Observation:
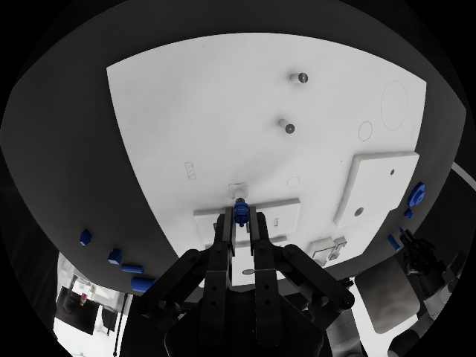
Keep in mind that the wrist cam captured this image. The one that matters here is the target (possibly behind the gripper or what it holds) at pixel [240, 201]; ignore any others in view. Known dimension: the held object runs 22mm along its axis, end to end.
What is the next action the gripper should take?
Swing the held object's tail end 5° right and 3° closer to the camera, pivoting on its leading end. Shift the held object 5.0 mm closer to the camera. Then slide it straight on.
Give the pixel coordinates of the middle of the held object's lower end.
(241, 207)
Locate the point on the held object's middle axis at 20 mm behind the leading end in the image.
(241, 224)
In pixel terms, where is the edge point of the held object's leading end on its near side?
(240, 201)
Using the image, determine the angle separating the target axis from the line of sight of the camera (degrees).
40°
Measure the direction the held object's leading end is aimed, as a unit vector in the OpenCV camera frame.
[0.00, -0.59, 0.81]
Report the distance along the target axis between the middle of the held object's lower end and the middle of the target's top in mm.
1.6 mm
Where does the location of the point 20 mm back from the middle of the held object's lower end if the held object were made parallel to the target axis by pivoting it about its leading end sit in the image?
(243, 222)
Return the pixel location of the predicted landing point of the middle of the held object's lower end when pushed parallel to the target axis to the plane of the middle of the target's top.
(240, 205)
